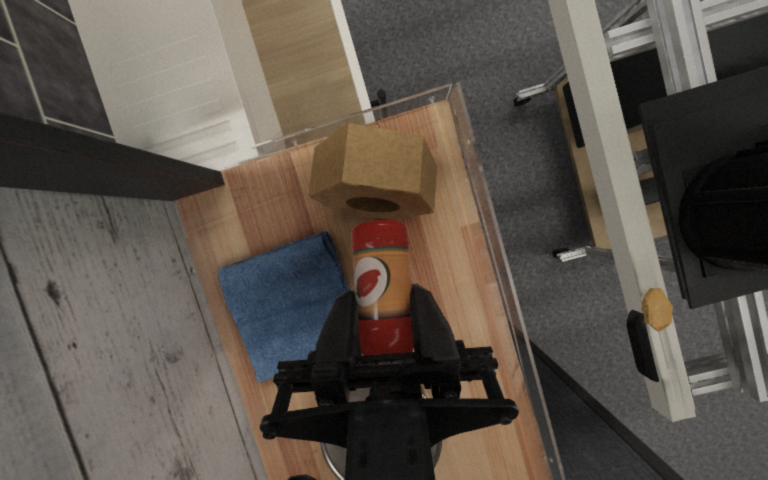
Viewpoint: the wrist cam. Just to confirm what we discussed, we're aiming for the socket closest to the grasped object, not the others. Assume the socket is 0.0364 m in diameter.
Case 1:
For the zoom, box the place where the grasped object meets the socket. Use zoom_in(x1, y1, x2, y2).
zoom_in(280, 170, 530, 420)
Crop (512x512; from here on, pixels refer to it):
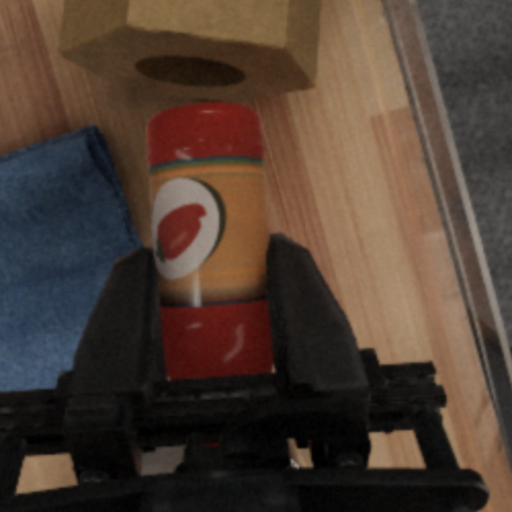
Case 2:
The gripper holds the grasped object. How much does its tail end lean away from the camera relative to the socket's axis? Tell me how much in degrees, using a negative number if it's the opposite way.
-3
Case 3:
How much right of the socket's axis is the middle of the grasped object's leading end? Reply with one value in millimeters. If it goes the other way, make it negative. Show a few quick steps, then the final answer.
Leading end at (203, 113), socket at (190, 72)
Gap along the axis ≈ 16.4 mm
Pushed straight in, it lands at (208, 59)
Its miss has a component of 16.3 px right
Scale that way ≈ 3.19 px/mm
Offset = 16.3 / 3.19 = 5.1 mm
Answer: +5.1
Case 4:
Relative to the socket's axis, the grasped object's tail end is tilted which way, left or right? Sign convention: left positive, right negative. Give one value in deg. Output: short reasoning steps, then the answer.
Leading end at (203, 113)
50 mm back along its center line: (215, 287)
If it were straight, that would be at (187, 286)
The difference has a component of 27.8 px right
At about 3.56 px/mm, that's 27.8 / 3.56 = 7.8 mm
Its tail end leans asin(7.8 / 50) = 9° that way, so its leading end points left
Answer: -9
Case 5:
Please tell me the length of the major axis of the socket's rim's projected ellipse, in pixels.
112
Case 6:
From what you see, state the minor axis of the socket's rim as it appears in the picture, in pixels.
29
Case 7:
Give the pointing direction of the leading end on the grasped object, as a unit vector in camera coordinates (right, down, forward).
[-0.07, -0.98, 0.18]
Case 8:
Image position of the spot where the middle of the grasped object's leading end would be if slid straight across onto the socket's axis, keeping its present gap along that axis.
(185, 121)
